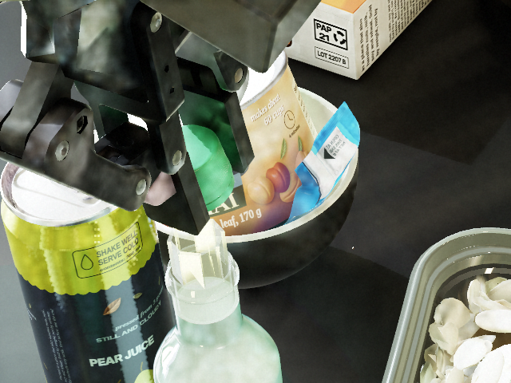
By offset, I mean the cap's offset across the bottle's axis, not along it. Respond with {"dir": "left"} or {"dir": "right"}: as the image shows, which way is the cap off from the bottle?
{"dir": "right"}

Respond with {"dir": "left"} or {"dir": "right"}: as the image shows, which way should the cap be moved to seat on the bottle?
{"dir": "left"}

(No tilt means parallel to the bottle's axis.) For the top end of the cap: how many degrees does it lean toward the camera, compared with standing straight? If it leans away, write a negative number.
+4°

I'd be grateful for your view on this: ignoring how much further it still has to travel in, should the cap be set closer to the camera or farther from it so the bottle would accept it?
closer

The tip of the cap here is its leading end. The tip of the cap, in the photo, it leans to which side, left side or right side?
right

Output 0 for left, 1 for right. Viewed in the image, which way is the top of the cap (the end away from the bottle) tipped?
0
